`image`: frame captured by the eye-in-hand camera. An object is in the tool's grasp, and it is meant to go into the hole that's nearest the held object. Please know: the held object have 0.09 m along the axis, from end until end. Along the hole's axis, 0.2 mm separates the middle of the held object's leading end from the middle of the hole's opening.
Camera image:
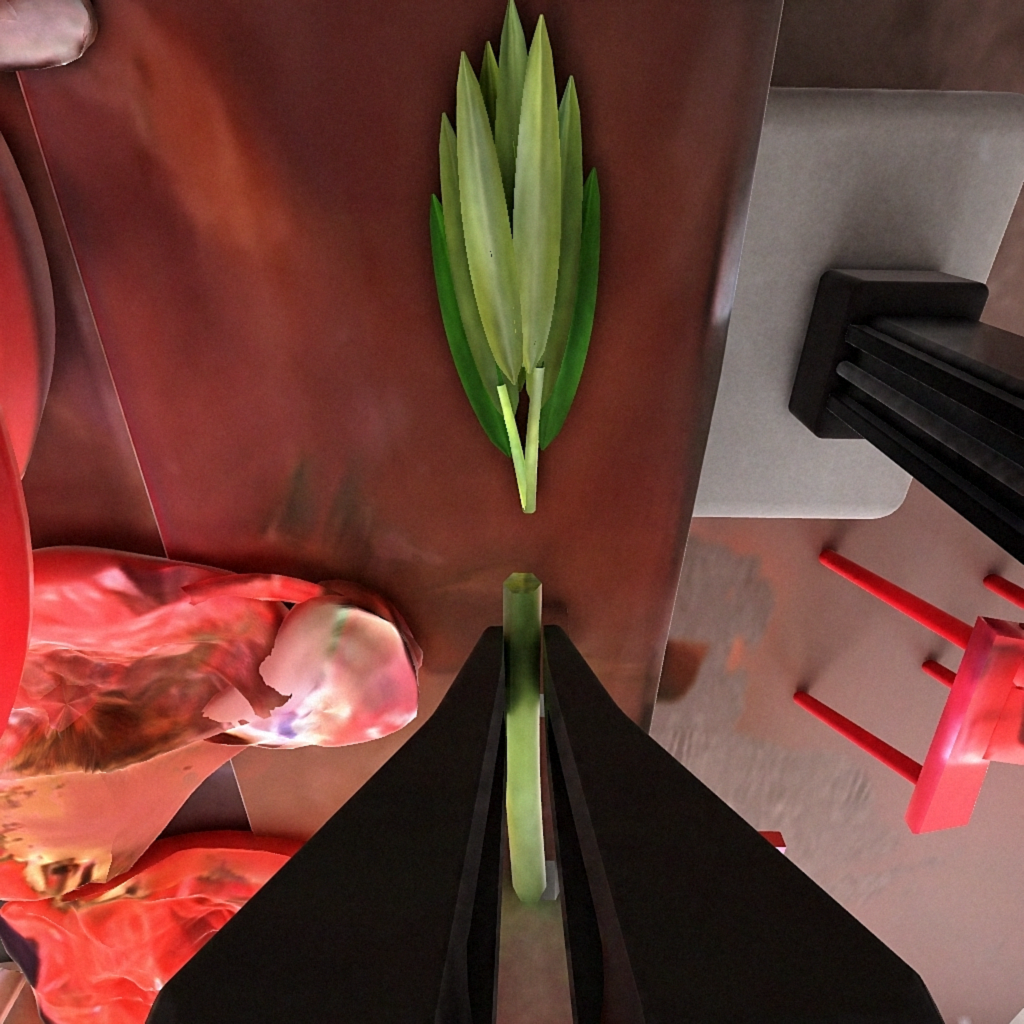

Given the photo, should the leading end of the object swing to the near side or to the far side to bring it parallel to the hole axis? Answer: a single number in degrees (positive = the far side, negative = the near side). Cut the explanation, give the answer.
-0.8
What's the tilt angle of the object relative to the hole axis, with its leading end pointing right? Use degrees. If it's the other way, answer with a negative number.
-0.4
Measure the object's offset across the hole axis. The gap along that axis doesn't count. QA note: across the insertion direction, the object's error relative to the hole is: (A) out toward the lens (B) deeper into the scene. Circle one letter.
A
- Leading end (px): (529, 886)
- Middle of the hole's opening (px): (543, 879)
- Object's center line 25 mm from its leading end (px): (527, 822)
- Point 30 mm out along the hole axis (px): (541, 800)
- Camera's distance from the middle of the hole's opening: 17.3 cm
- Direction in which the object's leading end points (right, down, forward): [0.03, 0.86, 0.51]
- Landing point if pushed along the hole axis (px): (529, 886)
